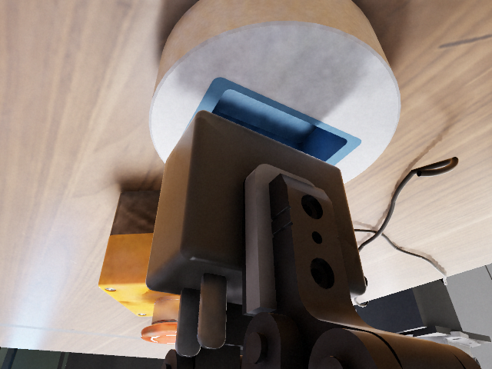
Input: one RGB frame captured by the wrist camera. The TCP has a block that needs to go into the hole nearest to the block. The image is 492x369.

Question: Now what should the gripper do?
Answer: Turn the block 2° counterclockwise, as seen from its rear end. Shift the block 0.7 cm right and 1.2 cm away from the camera. Then guide it straight in.
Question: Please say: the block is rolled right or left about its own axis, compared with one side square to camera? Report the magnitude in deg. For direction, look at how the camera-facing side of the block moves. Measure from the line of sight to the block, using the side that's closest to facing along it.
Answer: right, 34°
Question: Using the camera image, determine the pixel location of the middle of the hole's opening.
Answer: (272, 140)
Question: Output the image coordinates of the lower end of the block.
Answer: (255, 162)
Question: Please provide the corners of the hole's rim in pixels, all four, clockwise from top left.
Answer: (227, 87), (349, 140), (305, 178), (194, 139)
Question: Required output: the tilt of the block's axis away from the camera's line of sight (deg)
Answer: 51°
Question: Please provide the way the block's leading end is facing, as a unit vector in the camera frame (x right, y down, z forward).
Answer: [-0.01, -0.82, 0.57]
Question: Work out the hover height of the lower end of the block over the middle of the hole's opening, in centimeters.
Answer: 2.1 cm
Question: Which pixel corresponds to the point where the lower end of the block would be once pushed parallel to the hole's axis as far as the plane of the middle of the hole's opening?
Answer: (253, 121)
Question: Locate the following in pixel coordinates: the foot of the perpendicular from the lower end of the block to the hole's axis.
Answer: (276, 180)
